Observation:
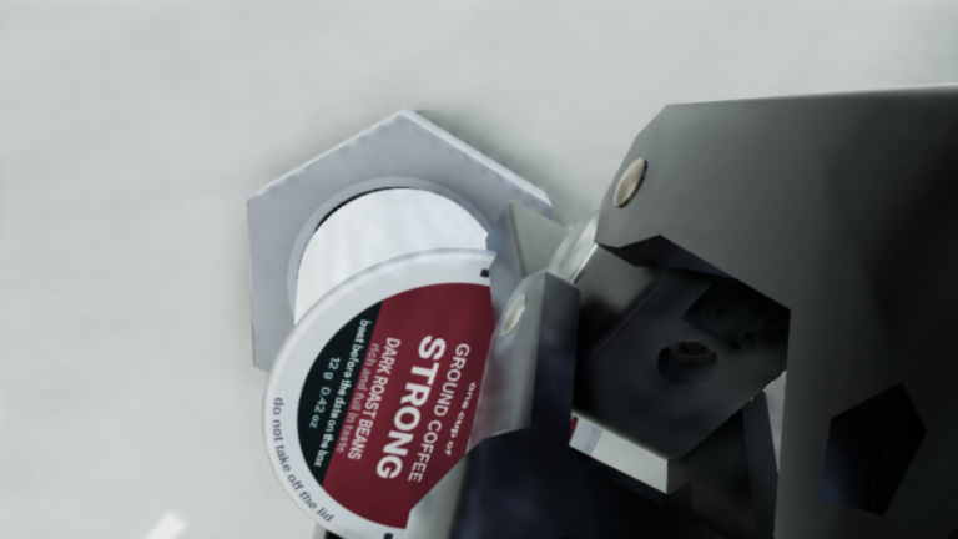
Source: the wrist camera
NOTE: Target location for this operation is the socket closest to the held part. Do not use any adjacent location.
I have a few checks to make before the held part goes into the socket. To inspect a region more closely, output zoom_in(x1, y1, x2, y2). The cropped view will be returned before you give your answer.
zoom_in(220, 70, 610, 460)
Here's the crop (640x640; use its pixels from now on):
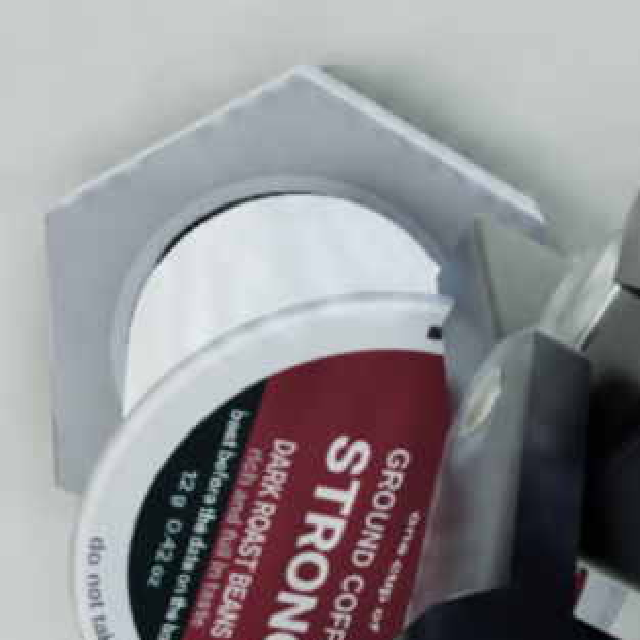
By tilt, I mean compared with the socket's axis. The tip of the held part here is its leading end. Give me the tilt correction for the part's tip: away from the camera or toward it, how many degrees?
Away from the camera, 7.5°
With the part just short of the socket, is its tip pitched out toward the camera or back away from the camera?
Out toward the camera
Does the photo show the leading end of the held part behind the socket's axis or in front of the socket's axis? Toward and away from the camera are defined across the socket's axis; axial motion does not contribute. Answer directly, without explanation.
In front
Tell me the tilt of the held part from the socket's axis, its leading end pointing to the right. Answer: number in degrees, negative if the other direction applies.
-14.3
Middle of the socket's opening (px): (295, 358)
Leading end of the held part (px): (292, 342)
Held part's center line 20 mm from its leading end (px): (322, 427)
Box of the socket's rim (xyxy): [127, 191, 462, 516]
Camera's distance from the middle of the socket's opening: 17.6 cm
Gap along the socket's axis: 6.6 mm
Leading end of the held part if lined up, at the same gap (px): (291, 374)
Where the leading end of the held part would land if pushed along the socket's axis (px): (295, 327)
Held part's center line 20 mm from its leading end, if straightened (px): (279, 394)
